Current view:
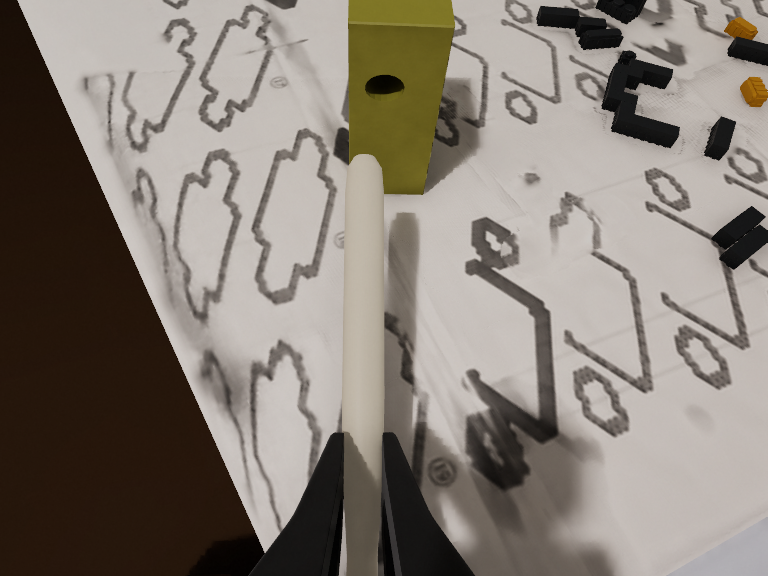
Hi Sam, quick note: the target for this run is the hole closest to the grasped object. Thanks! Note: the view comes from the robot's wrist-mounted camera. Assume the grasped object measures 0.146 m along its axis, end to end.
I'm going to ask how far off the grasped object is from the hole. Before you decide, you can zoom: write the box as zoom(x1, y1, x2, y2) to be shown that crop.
zoom(210, 0, 540, 330)
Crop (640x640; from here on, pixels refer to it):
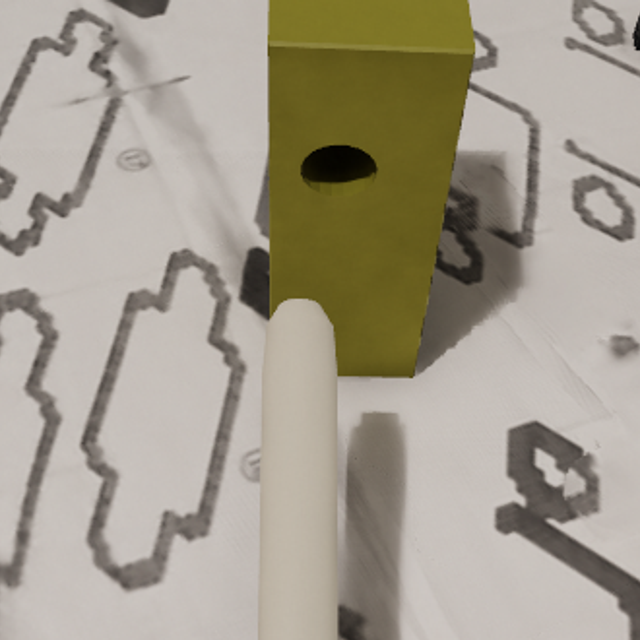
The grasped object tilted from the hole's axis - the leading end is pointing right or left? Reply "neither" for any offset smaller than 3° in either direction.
neither
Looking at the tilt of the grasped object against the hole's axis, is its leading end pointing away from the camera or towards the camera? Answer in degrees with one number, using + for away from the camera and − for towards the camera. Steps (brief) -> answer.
If it were straight, the grasped object would be seen about 46° from end-on
It's seen about 59° from end-on
Its back end leans 59 - 46 = 13° away from the camera, so its leading end points towards the camera
So: -13
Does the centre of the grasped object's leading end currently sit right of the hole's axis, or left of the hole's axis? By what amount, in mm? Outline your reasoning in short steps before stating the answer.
Leading end at (300, 306), hole at (339, 171)
Gap along the axis ≈ 28.2 mm
Pushed straight in, it lands at (299, 191)
Its miss has a component of 40.1 px left
Scale that way ≈ 5.57 px/mm
Offset = 40.1 / 5.57 = 7.2 mm
So: Left, 7.2 mm
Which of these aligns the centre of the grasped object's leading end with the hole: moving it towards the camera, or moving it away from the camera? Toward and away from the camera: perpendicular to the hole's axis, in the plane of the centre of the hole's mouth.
Towards
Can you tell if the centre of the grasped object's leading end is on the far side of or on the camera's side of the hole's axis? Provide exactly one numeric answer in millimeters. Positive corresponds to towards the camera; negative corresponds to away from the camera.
-4.2
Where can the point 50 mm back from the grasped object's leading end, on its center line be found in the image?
(298, 597)
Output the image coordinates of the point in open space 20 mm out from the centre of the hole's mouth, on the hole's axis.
(341, 251)
